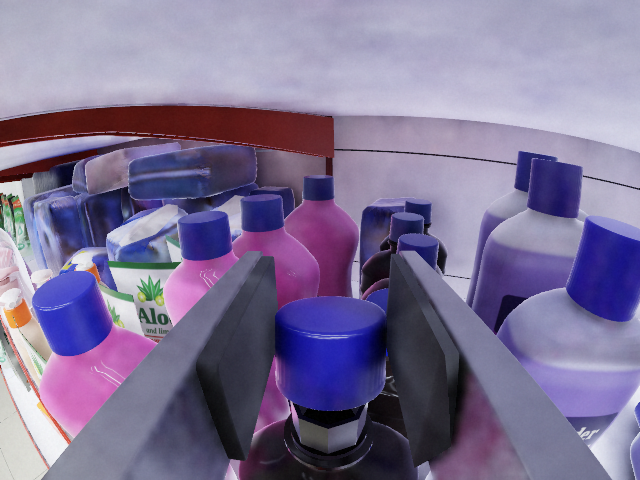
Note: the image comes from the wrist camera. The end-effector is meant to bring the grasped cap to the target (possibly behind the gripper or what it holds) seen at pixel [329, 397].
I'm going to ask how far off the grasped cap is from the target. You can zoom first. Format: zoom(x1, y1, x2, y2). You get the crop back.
zoom(190, 260, 410, 480)
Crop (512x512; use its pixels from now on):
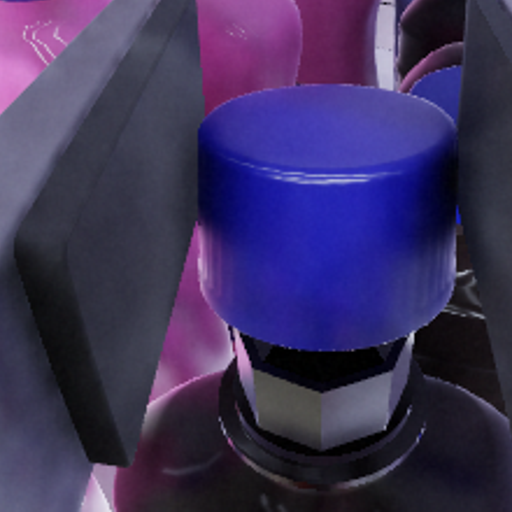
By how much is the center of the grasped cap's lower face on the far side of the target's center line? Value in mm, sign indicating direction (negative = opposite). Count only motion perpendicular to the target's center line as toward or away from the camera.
-3.0
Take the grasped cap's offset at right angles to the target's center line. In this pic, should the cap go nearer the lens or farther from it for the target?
Farther
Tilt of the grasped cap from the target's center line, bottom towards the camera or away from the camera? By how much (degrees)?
13° towards
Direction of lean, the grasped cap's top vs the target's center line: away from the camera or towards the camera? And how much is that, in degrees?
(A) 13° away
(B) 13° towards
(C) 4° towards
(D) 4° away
A
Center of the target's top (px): [324, 318]
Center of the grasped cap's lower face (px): [327, 274]
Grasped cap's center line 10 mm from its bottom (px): [327, 197]
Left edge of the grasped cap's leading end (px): [201, 270]
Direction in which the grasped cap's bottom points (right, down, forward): [0.01, 0.99, 0.12]
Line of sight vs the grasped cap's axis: 57°
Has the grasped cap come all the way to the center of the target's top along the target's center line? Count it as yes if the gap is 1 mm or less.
No
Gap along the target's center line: 11.5 mm
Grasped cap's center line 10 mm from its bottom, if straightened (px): [327, 209]
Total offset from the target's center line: 3.0 mm
